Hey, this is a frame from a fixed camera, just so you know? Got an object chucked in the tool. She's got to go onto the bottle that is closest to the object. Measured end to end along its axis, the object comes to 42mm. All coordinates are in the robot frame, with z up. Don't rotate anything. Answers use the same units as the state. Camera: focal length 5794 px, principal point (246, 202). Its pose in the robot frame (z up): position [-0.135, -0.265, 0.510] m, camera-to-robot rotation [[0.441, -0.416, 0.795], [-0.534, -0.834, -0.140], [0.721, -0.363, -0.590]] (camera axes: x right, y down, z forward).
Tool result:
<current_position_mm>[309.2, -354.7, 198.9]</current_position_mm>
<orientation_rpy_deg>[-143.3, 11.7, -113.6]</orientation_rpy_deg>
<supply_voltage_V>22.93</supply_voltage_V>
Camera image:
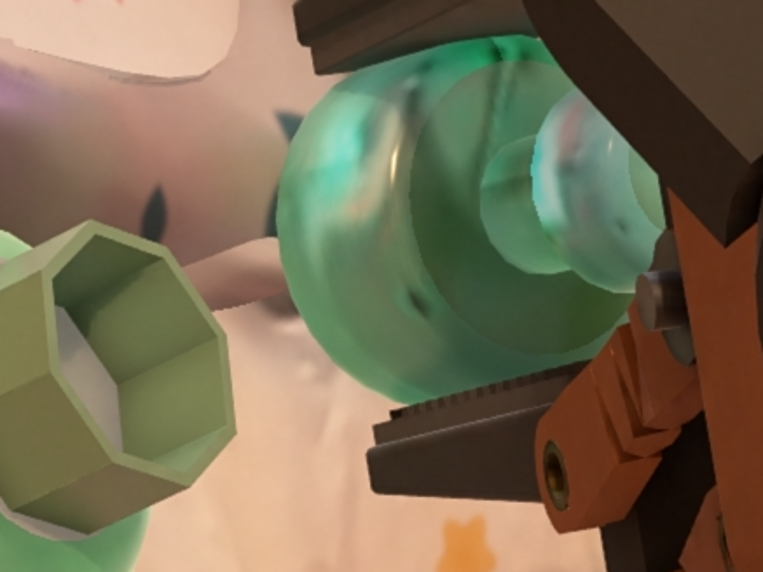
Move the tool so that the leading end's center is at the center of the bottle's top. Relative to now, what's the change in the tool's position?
[-1.1, 1.9, -35.3]

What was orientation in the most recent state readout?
[-143.3, 11.7, -113.6]
